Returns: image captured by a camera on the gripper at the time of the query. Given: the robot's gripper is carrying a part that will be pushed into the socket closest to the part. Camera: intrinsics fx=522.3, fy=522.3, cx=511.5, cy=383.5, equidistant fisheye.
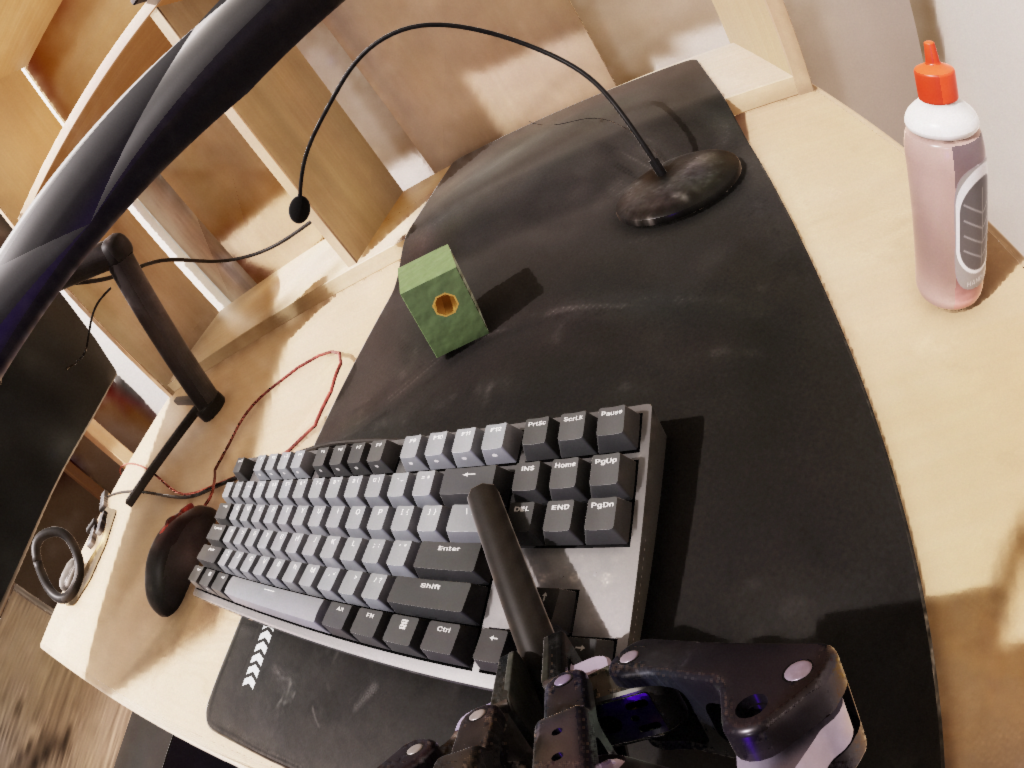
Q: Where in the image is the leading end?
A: (482, 492)
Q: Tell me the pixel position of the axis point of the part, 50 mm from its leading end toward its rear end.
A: (513, 581)
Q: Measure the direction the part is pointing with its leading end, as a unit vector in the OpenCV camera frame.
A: [-0.28, -0.54, 0.79]
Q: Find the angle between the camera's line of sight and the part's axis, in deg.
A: 47.3°
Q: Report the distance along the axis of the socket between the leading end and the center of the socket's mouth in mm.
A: 186 mm
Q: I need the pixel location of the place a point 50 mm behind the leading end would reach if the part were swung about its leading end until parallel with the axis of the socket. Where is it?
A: (506, 582)
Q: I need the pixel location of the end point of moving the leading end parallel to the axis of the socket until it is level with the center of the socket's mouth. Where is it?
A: (437, 312)
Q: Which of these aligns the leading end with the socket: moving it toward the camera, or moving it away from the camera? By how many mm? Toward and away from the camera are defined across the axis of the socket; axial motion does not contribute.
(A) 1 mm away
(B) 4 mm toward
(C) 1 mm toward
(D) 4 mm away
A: B
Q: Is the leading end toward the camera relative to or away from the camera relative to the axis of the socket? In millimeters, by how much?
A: Away, 4 mm
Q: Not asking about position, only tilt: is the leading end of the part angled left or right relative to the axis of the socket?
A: Left
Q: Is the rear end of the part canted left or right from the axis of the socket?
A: Right
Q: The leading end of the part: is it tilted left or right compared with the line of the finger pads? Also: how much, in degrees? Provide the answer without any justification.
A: Left, 0.3°
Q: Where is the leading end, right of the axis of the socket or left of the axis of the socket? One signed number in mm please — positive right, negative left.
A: -7
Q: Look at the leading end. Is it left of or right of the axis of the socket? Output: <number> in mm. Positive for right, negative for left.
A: -7
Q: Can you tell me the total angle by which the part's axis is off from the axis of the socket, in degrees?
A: 3.4°
